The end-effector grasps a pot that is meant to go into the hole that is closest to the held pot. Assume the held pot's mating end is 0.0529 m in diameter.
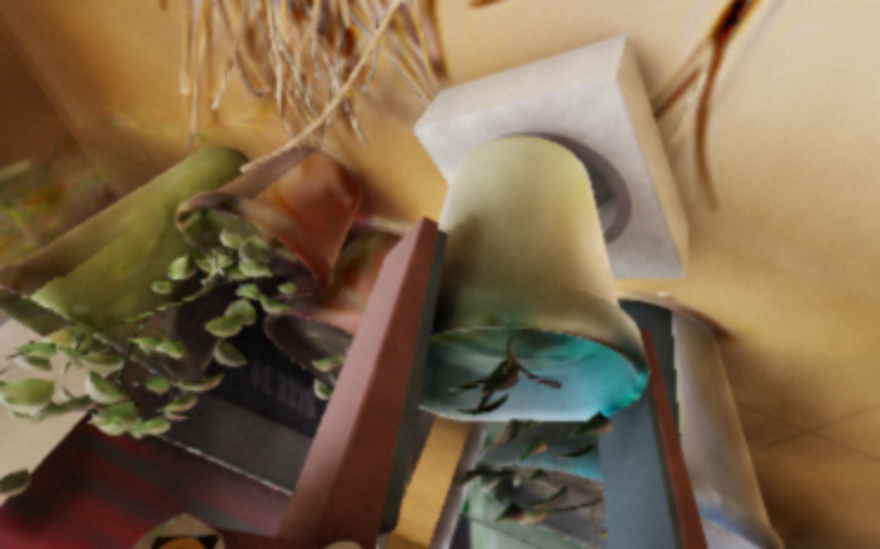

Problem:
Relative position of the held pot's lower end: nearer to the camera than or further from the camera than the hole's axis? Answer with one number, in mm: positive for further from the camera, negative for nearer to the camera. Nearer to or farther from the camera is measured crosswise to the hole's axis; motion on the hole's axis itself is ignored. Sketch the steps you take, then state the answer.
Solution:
Leading end at [520, 184], hole at [545, 199]
Gap along the axis ≈ 12.6 mm
Pushed straight in, it lands at [529, 162]
Its miss has a component of 28.3 px nearer to the camera
Scale that way ≈ 1.76 px/mm
Offset = 28.3 / 1.76 = 16.1 mm
Answer: -16.1
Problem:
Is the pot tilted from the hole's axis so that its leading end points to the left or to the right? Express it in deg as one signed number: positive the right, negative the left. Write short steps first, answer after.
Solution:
Leading end at [520, 184]
50 mm back along its center line: [516, 306]
If it were straight, that would be at [472, 298]
The difference has a component of 44.0 px to the right
At about 3.43 px/mm, that's 44.0 / 3.43 = 12.8 mm
Its back end leans asin(12.8 / 50) = 15° that way, so its leading end points to the left
Answer: -15
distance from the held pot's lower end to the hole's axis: 19.6 mm
